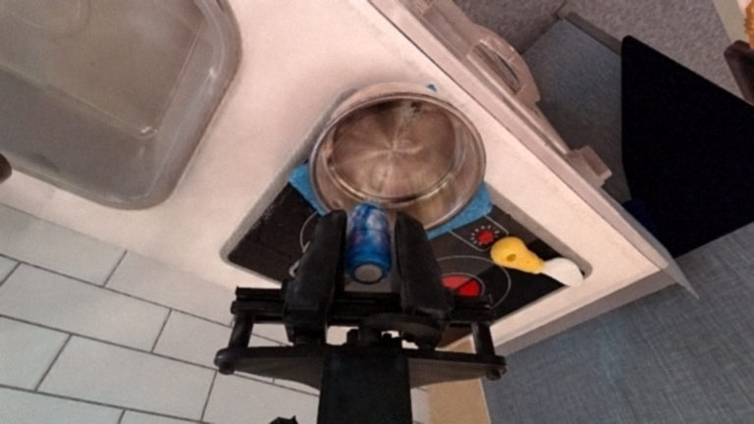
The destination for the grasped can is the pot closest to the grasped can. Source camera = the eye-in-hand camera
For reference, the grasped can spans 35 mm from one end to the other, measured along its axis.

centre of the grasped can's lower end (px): (368, 218)
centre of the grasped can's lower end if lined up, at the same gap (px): (399, 209)
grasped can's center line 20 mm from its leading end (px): (368, 248)
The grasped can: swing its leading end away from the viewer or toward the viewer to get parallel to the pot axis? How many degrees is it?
1° away
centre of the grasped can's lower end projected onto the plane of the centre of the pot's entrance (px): (368, 186)
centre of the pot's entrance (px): (396, 177)
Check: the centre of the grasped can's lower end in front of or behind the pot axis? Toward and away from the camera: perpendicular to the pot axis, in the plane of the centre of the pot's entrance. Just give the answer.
behind
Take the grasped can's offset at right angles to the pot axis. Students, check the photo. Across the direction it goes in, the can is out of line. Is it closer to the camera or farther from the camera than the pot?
Farther
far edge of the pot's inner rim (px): (397, 234)
